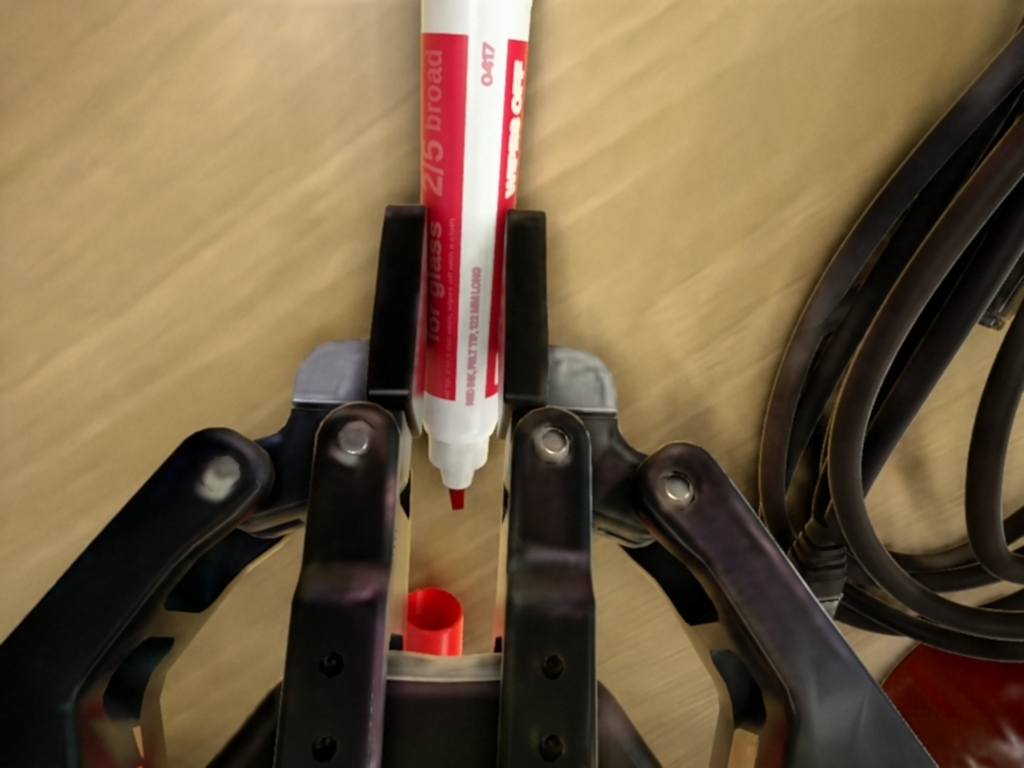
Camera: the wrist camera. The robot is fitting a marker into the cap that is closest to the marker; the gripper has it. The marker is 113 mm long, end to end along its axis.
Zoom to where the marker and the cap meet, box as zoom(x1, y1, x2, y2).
zoom(260, 320, 570, 630)
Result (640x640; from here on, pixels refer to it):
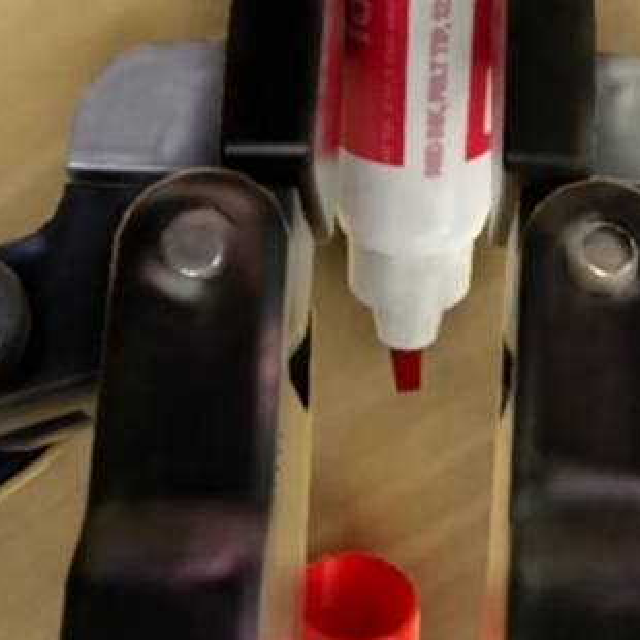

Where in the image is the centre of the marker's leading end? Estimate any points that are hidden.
(406, 385)

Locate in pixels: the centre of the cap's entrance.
(354, 597)

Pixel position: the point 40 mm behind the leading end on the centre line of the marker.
(419, 51)

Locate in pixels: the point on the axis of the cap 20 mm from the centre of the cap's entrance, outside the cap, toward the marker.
(368, 463)

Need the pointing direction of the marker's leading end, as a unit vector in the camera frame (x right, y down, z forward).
[-0.07, 0.90, 0.43]

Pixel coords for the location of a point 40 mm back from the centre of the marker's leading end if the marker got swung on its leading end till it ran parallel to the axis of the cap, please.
(445, 51)

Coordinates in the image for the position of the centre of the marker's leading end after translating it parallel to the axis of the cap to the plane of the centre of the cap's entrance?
(382, 593)

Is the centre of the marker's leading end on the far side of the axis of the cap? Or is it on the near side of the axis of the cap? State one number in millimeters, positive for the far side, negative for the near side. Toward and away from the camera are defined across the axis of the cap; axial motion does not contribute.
1.2

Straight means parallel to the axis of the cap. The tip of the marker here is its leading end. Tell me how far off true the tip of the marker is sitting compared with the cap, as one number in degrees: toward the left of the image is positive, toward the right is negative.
-4°

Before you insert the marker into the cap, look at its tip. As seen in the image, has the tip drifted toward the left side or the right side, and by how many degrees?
The right side, 4 degrees

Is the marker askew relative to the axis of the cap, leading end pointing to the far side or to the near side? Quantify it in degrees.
Far side, 1 deg
